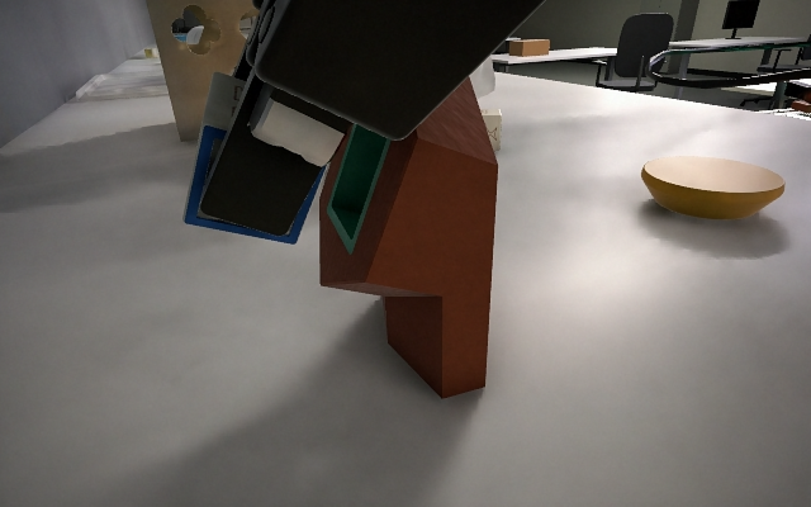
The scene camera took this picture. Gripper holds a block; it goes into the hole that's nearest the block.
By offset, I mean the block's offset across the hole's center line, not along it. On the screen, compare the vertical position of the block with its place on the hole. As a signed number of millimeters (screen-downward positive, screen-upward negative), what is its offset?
+3.4 mm

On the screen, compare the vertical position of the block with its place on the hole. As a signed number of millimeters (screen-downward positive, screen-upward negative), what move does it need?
-3.4 mm

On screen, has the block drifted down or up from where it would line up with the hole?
Down
